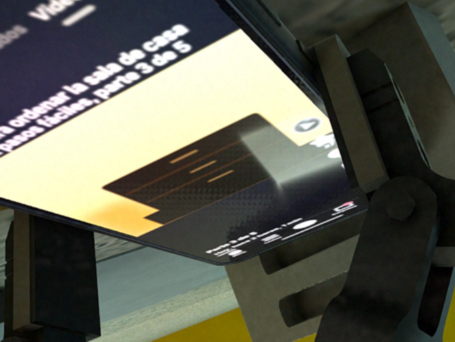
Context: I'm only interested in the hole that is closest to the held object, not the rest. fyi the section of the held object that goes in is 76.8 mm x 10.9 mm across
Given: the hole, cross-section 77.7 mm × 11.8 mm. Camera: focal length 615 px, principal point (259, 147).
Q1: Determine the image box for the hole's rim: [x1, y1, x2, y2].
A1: [255, 170, 432, 276]
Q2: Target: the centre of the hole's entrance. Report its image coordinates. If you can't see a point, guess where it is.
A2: (335, 227)
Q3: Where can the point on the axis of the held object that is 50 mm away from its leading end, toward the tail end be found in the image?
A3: (250, 185)
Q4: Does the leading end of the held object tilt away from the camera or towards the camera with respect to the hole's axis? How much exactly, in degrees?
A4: Away, 13 degrees
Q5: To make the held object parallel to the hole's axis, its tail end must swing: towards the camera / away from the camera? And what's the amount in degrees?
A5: Away, 13 degrees
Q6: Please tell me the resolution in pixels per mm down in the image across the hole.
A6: 2.7
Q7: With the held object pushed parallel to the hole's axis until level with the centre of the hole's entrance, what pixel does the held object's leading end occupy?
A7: (330, 215)
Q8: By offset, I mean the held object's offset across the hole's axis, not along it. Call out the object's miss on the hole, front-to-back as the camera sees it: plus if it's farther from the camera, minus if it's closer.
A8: +1 mm
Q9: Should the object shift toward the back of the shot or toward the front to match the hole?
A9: Toward the front
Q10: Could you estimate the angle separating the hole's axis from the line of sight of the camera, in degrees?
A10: 29 degrees
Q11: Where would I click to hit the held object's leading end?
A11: (311, 220)
